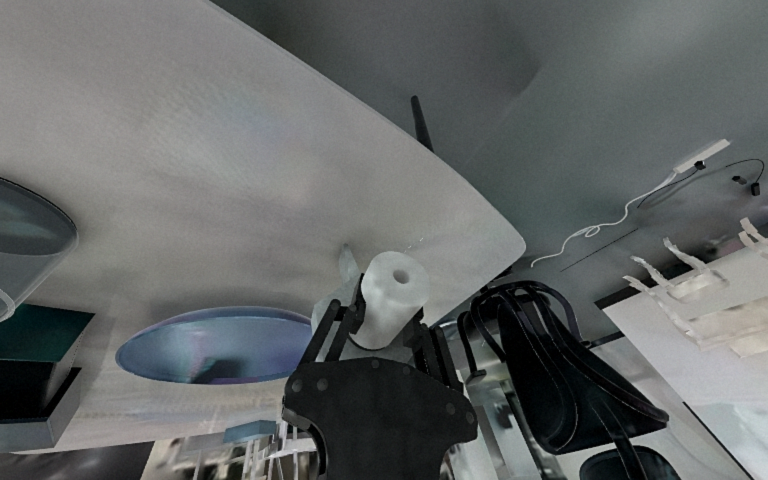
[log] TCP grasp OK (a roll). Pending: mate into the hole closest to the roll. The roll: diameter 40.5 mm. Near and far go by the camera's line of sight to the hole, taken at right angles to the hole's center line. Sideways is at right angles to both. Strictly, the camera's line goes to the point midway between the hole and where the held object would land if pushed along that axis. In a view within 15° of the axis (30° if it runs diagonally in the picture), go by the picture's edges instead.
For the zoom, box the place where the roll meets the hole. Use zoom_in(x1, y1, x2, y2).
zoom_in(290, 220, 450, 380)
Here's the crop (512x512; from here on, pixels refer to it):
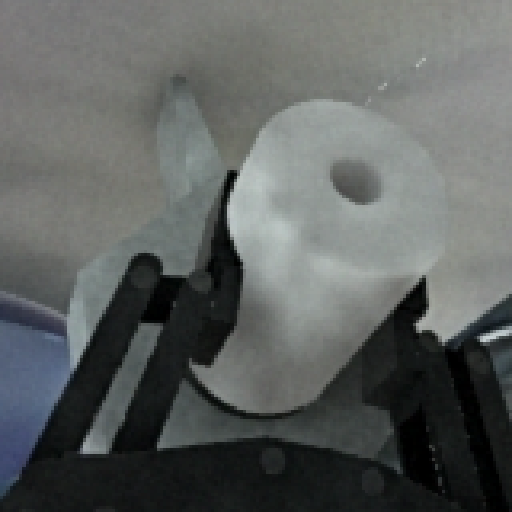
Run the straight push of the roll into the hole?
Yes. It's lined up and straight, so push it straight in.
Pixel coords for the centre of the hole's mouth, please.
(256, 328)
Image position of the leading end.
(259, 328)
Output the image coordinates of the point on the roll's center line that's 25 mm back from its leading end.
(293, 276)
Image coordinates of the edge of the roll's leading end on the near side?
(216, 399)
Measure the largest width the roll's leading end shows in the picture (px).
171
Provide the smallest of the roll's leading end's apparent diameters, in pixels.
150
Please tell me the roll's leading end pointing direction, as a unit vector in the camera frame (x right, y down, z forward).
[-0.34, 0.69, 0.64]
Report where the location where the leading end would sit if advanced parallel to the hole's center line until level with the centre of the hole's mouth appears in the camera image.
(257, 330)
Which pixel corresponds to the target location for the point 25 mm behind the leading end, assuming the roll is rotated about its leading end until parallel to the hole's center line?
(290, 276)
